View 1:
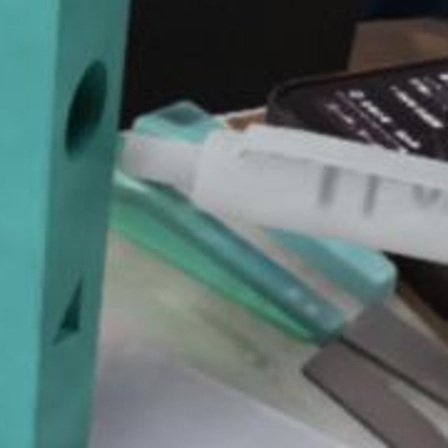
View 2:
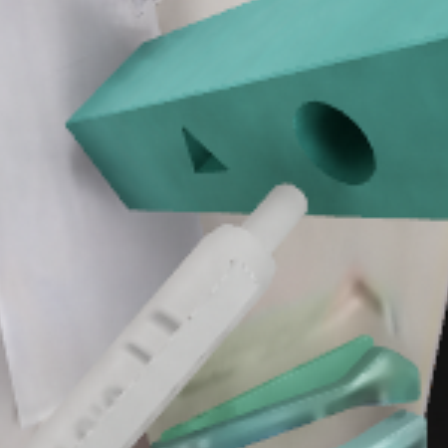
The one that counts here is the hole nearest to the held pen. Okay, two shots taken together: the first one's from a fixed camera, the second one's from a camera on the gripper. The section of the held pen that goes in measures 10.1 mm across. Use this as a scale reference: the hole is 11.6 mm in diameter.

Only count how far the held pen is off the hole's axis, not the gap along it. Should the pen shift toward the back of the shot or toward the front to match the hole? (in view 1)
Toward the front
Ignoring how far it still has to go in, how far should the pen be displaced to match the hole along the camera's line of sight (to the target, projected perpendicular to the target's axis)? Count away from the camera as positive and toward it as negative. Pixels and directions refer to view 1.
-7 mm
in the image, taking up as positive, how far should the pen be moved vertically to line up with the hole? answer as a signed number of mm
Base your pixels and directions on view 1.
+3 mm
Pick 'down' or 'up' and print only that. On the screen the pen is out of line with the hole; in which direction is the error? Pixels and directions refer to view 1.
down
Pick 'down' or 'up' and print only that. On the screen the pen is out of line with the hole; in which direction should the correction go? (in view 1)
up
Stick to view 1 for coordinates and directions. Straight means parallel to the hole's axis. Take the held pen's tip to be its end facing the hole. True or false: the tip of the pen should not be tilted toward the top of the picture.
False
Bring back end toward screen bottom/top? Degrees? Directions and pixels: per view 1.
Toward screen bottom, 3°
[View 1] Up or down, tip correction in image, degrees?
Up 3°
